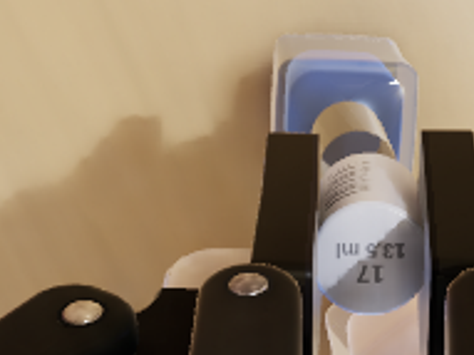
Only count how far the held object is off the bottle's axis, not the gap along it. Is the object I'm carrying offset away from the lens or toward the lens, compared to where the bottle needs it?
It's offset away from the lens.
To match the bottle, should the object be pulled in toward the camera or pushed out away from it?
Pulled in
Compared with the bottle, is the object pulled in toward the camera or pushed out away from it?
Pushed out
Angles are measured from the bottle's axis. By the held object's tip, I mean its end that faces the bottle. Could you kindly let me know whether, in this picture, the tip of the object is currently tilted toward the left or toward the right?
The tip is tilted toward the right.
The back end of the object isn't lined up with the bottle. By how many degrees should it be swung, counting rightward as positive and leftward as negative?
+4°
